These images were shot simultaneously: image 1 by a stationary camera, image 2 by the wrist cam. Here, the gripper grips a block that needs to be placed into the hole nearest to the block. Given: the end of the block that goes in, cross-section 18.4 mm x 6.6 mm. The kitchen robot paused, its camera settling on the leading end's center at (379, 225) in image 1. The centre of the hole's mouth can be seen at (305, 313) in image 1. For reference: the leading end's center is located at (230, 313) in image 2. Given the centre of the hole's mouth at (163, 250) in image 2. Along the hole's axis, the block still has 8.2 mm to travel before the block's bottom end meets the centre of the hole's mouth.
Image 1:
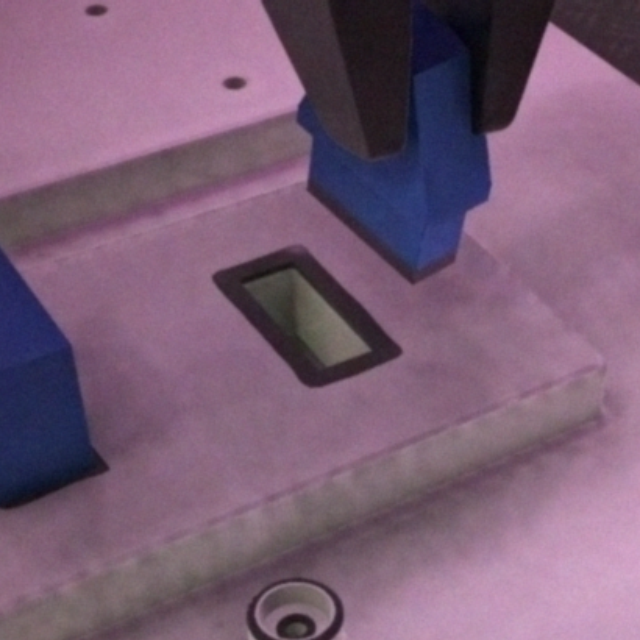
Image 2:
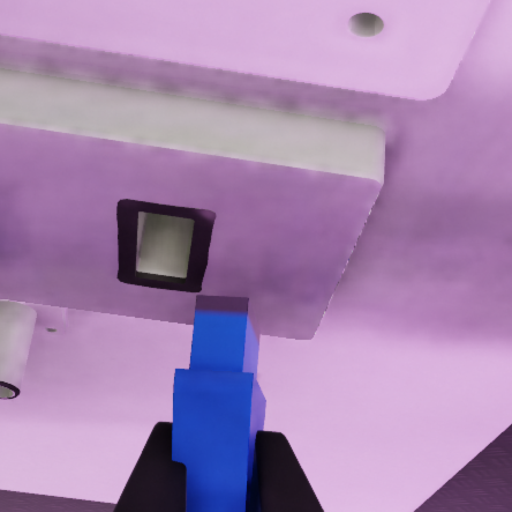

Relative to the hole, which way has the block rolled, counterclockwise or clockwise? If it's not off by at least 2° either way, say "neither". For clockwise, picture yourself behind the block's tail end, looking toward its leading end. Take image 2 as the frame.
Counterclockwise
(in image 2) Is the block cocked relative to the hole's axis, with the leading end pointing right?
No
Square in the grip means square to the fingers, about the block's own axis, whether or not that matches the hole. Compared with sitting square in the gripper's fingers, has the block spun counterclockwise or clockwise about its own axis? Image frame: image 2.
Counterclockwise
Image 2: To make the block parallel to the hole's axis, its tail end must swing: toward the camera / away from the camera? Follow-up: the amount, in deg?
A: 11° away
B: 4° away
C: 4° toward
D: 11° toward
D
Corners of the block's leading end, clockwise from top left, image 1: (305, 189), (349, 169), (455, 262), (412, 285)
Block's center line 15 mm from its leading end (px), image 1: (398, 121)
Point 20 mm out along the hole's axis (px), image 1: (299, 162)
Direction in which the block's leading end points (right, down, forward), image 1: [-0.15, 0.63, 0.76]
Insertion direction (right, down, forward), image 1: [-0.02, 0.74, 0.68]
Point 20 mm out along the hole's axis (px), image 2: (141, 389)
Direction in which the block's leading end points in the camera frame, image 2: [0.07, -0.95, 0.31]
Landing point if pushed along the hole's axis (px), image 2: (236, 259)
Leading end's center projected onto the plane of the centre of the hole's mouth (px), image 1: (379, 284)
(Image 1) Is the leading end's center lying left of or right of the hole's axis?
Right
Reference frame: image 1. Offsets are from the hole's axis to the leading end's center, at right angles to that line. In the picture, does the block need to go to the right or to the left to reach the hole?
It needs to go to the left.
